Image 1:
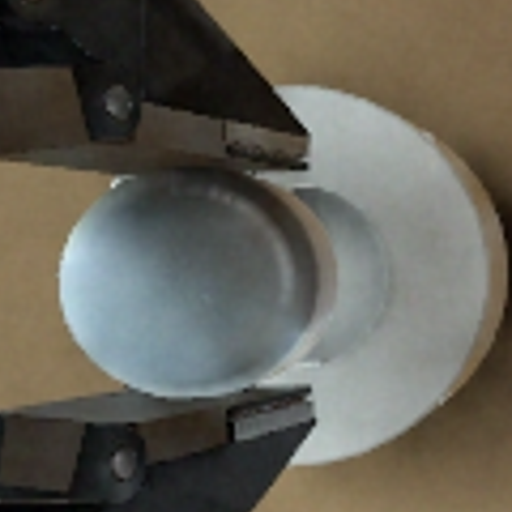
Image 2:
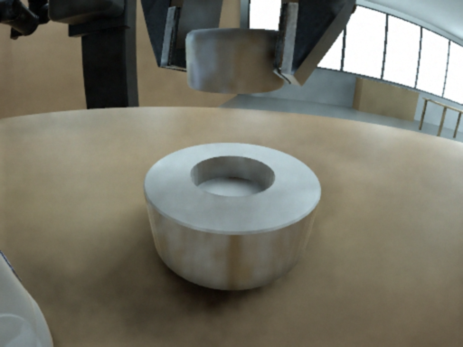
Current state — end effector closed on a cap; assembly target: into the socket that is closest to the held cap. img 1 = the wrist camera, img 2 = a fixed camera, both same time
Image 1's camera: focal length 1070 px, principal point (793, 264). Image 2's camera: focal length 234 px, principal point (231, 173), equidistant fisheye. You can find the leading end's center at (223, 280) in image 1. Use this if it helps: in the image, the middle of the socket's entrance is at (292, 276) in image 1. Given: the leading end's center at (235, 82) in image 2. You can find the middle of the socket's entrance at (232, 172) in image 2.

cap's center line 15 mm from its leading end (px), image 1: (194, 281)
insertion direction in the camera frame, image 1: [-0.14, -0.01, 0.99]
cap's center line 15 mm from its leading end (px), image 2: (235, 38)
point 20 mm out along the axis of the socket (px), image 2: (234, 123)
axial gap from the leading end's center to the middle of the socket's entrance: 34.9 mm
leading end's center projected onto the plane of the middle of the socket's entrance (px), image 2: (232, 173)
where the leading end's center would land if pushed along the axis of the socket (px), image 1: (297, 274)
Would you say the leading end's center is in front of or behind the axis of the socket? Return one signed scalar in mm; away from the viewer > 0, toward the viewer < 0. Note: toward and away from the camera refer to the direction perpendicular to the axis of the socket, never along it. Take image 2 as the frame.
-0.8
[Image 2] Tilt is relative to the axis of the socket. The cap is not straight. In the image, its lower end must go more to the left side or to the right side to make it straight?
left
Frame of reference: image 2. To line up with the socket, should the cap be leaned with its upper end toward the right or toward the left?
Its upper end should be leaned toward the right.
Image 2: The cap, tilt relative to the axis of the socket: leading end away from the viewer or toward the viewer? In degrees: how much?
away, 6.3 degrees
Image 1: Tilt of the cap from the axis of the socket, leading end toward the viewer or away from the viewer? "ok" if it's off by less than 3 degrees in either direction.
away
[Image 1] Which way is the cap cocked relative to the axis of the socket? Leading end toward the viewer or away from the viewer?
away
